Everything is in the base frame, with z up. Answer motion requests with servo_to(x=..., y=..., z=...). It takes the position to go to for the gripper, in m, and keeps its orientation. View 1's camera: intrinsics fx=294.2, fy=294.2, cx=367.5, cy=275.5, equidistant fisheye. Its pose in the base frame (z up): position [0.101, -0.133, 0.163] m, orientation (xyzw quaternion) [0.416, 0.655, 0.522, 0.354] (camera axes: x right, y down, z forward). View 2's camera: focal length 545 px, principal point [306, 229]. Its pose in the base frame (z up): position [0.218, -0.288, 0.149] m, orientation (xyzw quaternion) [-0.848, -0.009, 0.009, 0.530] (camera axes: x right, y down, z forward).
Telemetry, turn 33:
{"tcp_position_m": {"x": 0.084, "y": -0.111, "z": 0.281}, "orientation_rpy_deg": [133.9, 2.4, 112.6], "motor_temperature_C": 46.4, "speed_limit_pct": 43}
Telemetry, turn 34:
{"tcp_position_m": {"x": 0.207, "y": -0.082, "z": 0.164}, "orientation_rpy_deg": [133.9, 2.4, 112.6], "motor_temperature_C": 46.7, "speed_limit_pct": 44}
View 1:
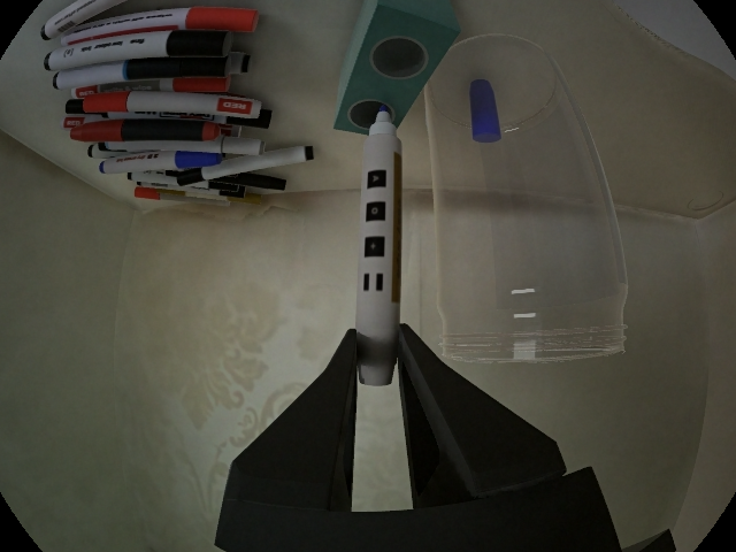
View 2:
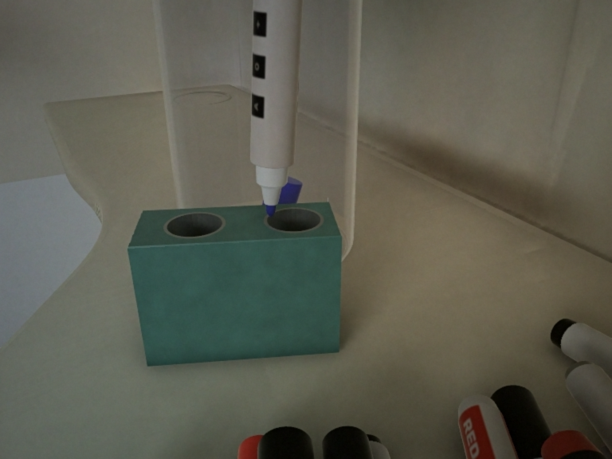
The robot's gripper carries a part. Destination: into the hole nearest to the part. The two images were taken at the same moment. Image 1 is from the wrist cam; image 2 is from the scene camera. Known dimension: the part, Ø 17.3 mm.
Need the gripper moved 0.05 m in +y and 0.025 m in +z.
servo_to(x=0.207, y=-0.032, z=0.189)
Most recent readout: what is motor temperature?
46.7 C
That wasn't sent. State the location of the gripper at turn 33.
{"x": 0.084, "y": -0.111, "z": 0.281}
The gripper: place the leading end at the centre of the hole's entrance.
servo_to(x=0.217, y=-0.084, z=0.164)
